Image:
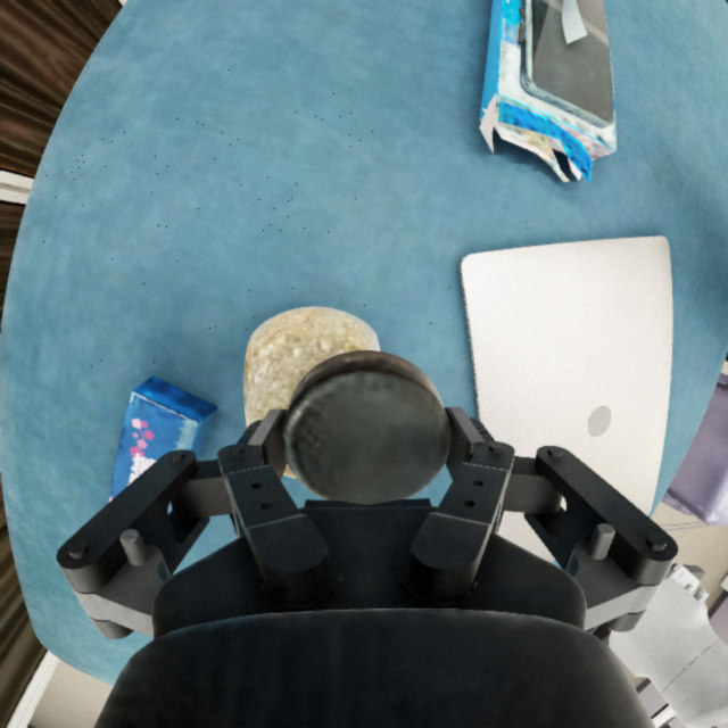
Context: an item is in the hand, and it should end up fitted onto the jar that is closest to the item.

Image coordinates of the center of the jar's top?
(313, 428)

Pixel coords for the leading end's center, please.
(365, 422)

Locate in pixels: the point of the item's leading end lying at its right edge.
(442, 417)

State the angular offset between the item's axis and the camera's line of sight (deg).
32.3°

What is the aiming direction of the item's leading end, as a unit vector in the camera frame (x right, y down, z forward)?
[0.00, -0.40, 0.92]

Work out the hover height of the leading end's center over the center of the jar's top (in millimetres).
9.8 mm

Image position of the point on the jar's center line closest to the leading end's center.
(312, 437)

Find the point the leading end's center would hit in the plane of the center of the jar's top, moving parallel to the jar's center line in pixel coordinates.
(363, 414)

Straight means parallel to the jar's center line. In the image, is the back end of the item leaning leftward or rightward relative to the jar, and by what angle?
Leftward, 6.7°

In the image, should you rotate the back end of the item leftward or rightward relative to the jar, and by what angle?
Rightward, 6.7°

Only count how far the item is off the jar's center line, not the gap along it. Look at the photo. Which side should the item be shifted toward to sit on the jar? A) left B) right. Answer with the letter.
A

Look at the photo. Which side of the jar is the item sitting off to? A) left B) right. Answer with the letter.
B

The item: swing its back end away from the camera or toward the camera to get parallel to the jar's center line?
Toward

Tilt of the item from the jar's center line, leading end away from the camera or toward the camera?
Toward

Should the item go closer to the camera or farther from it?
Farther

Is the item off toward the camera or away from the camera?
toward the camera
